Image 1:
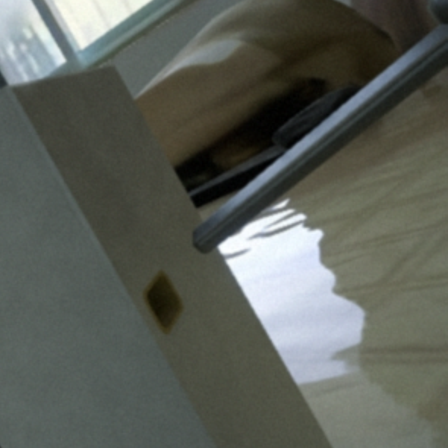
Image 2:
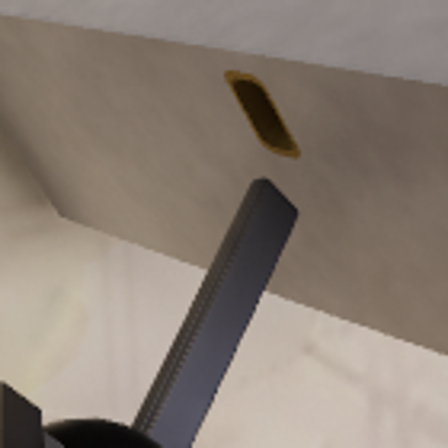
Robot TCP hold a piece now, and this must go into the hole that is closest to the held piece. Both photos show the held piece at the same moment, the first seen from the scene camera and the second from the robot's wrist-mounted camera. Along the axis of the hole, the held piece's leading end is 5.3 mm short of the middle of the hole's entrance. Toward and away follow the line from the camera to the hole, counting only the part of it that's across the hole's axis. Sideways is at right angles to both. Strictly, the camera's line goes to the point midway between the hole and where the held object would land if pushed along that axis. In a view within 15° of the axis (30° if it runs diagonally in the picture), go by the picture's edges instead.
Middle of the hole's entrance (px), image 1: (164, 301)
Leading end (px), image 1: (196, 244)
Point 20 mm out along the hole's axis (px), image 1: (354, 240)
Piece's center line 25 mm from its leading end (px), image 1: (403, 77)
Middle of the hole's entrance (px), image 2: (262, 114)
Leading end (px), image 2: (277, 194)
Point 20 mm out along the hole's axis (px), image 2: (123, 245)
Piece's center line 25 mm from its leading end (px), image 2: (176, 405)
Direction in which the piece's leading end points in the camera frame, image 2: [0.38, -0.74, 0.56]
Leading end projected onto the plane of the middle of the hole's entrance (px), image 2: (312, 160)
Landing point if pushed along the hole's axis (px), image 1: (157, 259)
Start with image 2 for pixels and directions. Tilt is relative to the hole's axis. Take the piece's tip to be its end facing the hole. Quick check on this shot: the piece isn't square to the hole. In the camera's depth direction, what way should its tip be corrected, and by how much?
Toward the camera, 12°
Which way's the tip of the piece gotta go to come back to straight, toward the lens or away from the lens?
Toward
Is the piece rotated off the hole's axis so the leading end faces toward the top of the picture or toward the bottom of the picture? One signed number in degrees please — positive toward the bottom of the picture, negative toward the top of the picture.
-17
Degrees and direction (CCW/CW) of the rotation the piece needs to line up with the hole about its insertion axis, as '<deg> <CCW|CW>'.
9 CW
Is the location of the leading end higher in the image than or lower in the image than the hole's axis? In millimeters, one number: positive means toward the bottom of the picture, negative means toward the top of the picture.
7
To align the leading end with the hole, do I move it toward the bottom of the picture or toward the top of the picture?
Up
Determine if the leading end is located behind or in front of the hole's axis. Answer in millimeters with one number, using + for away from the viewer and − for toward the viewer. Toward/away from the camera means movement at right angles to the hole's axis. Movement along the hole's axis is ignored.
-1
